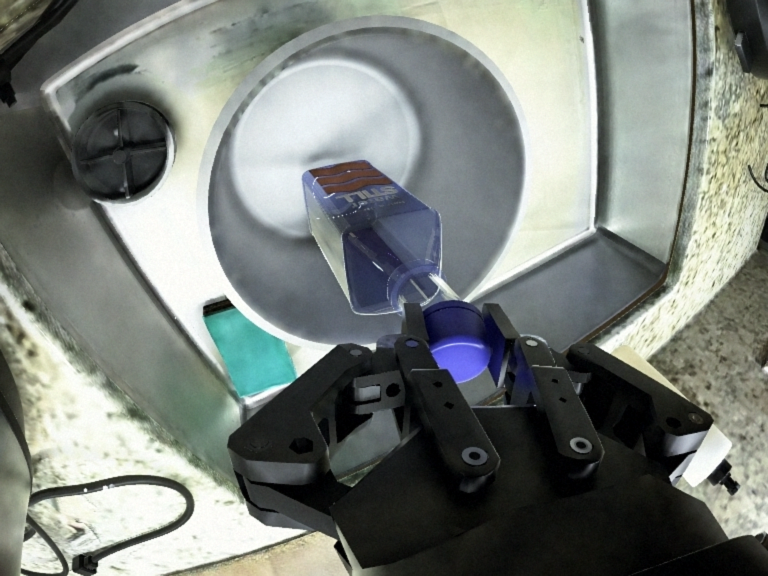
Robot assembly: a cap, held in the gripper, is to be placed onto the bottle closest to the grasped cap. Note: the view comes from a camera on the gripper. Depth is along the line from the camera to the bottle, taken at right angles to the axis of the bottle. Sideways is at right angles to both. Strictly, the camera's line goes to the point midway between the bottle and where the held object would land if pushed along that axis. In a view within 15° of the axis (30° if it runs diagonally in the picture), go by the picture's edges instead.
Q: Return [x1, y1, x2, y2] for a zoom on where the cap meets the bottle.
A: [380, 260, 510, 390]
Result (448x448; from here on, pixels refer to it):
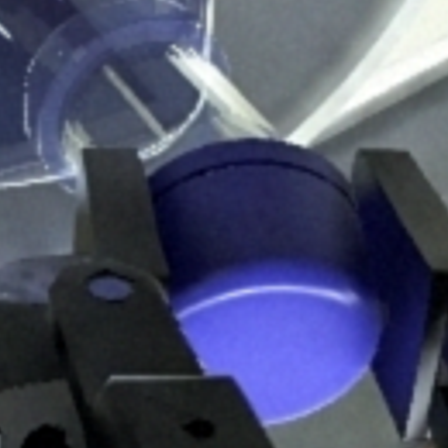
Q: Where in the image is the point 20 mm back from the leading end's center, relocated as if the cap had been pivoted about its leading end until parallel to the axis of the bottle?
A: (318, 324)
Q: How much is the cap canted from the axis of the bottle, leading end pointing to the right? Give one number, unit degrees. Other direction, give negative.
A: 21
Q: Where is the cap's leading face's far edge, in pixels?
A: (287, 296)
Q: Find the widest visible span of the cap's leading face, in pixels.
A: 238 px
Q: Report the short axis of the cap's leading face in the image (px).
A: 168 px
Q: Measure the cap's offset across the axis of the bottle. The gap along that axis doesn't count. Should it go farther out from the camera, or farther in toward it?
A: Farther out from the camera, 2.0 mm.
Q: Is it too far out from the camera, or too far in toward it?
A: Too far in toward the camera, 2.0 mm.
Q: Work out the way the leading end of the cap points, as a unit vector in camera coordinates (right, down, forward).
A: [0.01, -0.63, 0.78]
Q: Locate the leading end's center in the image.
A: (239, 229)
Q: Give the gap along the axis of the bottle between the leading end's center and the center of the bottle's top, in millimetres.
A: 10.8 mm
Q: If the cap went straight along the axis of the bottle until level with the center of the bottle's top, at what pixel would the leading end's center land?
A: (201, 183)
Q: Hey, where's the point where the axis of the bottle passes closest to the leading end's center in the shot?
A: (242, 238)
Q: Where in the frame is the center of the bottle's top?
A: (204, 192)
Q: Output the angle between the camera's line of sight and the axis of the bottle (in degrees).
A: 48°
